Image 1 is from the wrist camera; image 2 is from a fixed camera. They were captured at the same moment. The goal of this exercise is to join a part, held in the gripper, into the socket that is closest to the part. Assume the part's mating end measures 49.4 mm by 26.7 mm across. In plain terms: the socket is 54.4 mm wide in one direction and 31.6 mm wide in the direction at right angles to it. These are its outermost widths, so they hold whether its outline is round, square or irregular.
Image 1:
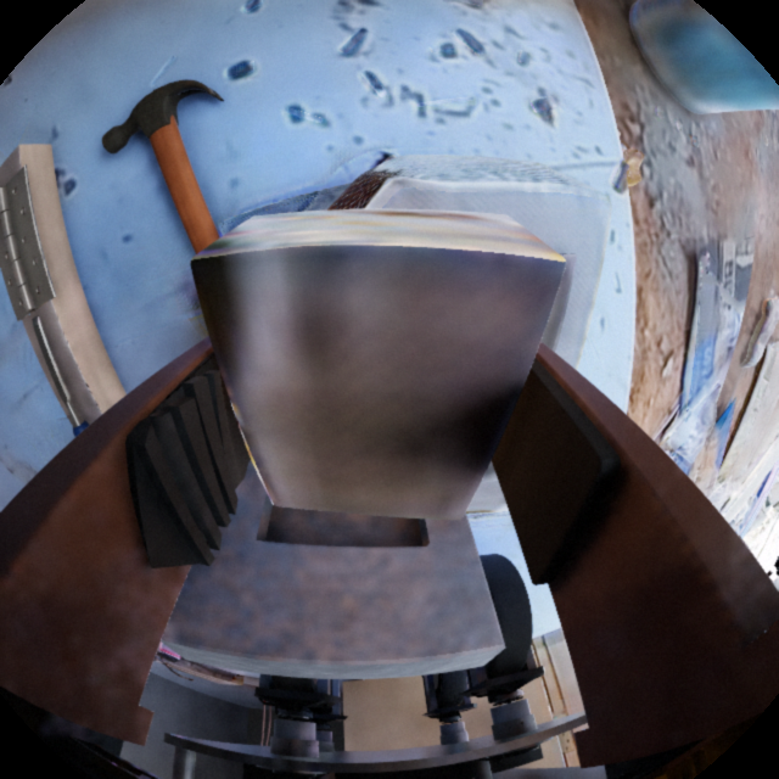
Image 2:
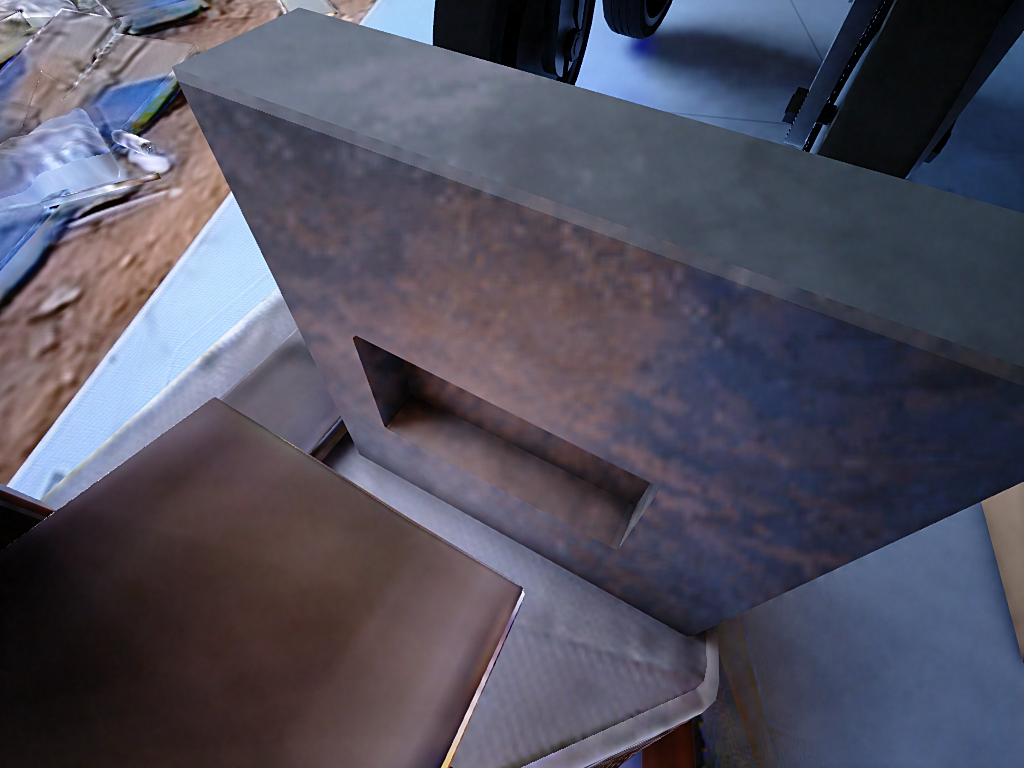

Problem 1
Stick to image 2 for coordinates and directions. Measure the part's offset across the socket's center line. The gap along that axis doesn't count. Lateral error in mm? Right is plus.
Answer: -10.3 mm
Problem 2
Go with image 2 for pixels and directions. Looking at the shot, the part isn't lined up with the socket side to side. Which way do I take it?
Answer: Right
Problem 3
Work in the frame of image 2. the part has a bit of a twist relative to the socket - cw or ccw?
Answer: cw
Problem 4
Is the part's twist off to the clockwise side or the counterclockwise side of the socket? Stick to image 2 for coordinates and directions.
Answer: clockwise
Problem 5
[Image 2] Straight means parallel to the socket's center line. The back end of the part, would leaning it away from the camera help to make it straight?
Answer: Yes
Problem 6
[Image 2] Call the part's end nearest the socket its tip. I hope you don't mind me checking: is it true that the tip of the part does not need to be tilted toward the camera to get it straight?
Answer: No
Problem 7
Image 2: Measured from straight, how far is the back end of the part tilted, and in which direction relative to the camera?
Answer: 11°, toward the camera
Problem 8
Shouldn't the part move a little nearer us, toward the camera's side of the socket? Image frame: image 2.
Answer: No
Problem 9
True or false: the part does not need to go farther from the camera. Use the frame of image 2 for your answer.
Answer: False
